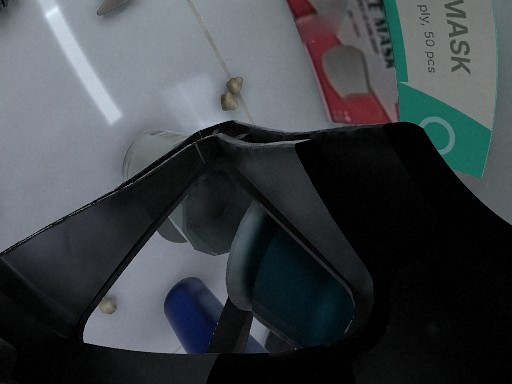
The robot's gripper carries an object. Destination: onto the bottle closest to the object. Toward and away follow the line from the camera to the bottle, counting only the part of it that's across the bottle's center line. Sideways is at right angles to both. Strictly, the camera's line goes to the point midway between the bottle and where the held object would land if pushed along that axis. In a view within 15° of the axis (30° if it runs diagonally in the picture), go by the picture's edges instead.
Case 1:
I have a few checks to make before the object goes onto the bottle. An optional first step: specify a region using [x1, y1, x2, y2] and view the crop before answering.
[130, 130, 380, 380]
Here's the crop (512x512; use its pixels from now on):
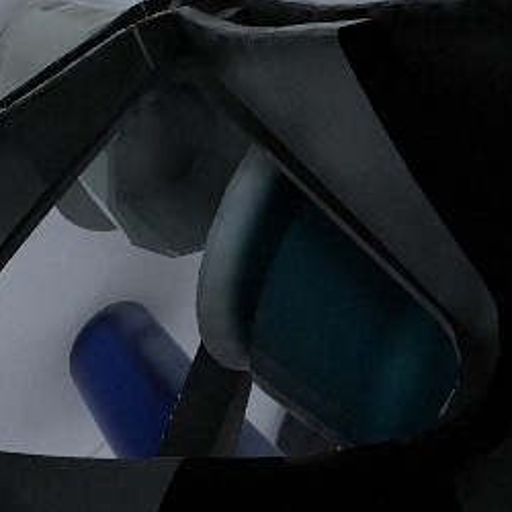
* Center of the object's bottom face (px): (329, 220)
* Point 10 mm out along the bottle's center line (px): (237, 192)
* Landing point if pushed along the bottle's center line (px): (215, 156)
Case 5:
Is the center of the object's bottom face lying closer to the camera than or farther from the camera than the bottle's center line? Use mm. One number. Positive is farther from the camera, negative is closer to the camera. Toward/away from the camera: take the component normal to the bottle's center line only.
1.5
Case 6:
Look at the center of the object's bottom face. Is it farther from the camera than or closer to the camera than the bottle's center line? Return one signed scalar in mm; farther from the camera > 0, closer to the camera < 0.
1.5
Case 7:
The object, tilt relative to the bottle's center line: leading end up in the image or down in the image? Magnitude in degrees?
0°
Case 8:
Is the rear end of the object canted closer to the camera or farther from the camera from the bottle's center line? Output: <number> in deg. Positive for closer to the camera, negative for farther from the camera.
0
